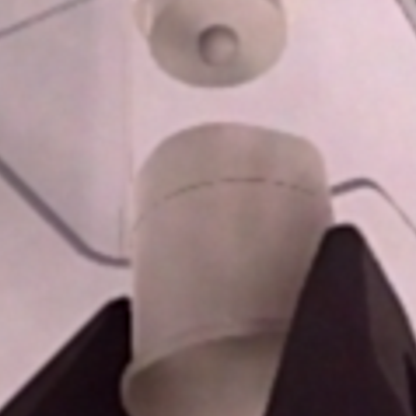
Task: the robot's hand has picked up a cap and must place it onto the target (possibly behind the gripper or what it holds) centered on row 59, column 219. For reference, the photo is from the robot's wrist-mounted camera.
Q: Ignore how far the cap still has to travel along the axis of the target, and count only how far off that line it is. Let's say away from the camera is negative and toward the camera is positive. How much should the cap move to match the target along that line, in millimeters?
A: +2.8 mm
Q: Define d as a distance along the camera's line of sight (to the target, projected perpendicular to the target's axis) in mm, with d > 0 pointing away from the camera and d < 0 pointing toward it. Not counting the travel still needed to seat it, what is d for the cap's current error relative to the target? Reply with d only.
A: 2.8
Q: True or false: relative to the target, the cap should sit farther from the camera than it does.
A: False
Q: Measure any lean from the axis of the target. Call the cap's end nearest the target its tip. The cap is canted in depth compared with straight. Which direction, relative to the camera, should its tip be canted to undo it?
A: Away from the camera
